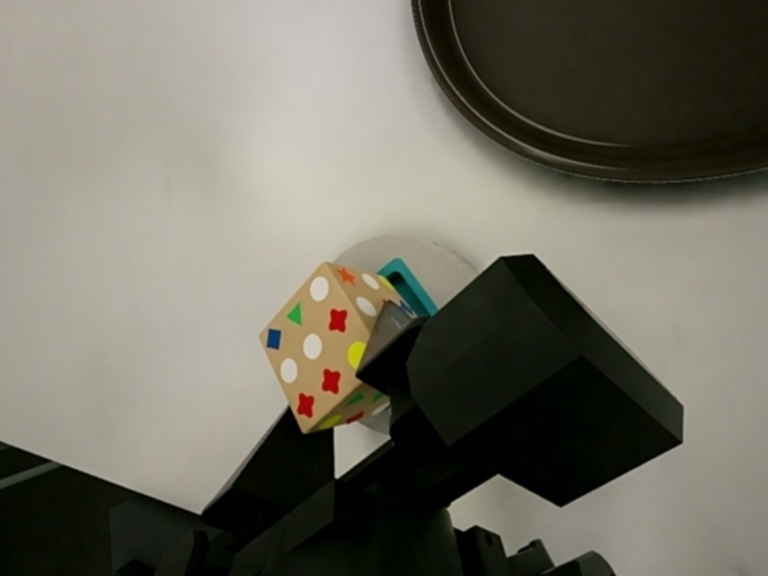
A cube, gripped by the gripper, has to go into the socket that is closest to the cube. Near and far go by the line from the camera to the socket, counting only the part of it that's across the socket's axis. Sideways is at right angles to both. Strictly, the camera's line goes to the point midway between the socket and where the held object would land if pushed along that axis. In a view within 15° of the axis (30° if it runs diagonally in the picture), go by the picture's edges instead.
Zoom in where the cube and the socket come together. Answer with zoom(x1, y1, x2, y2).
zoom(250, 230, 520, 500)
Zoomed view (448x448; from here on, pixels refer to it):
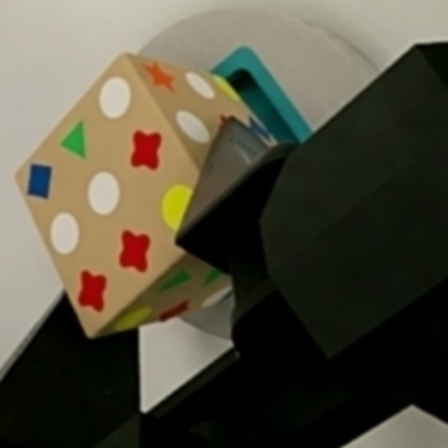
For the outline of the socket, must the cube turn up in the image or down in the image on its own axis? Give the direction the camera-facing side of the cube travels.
down
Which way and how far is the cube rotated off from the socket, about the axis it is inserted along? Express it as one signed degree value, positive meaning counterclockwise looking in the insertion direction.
+7.7°
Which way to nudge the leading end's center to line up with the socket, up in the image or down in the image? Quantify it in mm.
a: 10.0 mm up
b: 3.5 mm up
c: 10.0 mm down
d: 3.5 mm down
b
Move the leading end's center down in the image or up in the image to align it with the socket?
up
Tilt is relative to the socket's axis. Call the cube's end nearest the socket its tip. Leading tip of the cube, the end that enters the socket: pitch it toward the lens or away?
Away
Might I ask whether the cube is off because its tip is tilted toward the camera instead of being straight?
Yes
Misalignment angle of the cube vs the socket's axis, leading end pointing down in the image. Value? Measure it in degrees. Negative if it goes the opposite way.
9.9
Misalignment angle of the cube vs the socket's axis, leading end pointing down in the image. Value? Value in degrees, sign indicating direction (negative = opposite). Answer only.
9.9
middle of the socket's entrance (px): (230, 175)
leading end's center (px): (219, 190)
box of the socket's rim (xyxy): [135, 61, 342, 287]
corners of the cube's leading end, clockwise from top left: (224, 77), (325, 198), (214, 307), (133, 183)
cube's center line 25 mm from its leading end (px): (175, 191)
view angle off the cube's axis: 33.5°
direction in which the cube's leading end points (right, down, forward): [0.55, 0.11, 0.83]
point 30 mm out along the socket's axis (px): (188, 189)
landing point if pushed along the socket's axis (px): (233, 184)
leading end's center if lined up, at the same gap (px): (216, 180)
